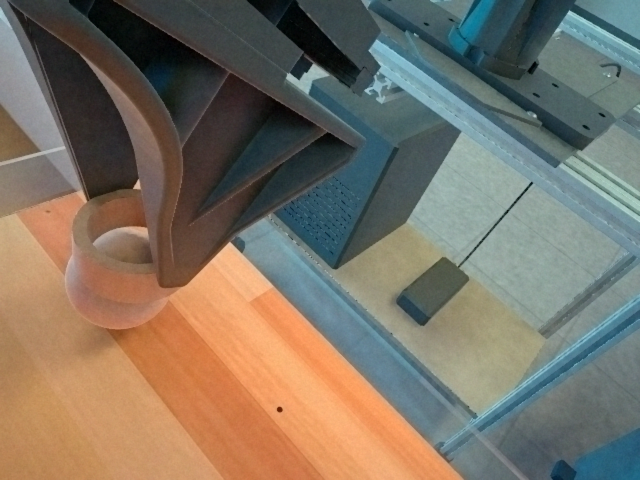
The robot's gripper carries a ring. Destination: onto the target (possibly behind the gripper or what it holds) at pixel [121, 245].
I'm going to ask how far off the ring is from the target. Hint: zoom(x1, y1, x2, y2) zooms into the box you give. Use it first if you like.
zoom(30, 200, 200, 370)
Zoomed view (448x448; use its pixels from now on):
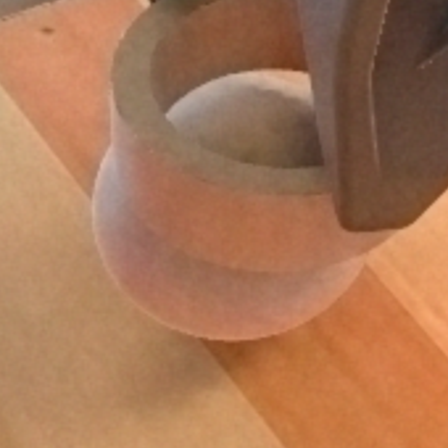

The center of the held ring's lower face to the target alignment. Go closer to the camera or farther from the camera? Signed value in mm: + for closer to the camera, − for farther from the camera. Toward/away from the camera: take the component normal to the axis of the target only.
-8.3

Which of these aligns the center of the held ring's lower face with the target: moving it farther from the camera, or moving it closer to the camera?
farther

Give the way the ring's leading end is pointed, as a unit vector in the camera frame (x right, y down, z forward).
[-0.31, 0.68, 0.66]

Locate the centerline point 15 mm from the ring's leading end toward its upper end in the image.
(286, 76)

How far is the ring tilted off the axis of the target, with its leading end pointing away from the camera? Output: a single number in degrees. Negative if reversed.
-1.8

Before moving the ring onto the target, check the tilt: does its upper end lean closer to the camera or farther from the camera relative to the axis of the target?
farther

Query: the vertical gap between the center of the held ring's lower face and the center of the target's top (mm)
3.1 mm

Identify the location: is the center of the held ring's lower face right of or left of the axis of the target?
right

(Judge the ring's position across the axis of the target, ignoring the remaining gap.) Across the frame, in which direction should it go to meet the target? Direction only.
left

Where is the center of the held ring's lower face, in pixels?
(280, 152)

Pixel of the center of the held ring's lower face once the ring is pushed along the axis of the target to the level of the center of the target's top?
(279, 166)

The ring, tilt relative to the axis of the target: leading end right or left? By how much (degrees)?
left, 1.7°

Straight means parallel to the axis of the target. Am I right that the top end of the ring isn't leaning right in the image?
No

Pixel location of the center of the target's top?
(242, 120)

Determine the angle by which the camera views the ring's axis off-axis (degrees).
41.2°

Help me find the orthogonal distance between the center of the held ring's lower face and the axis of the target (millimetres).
9.7 mm
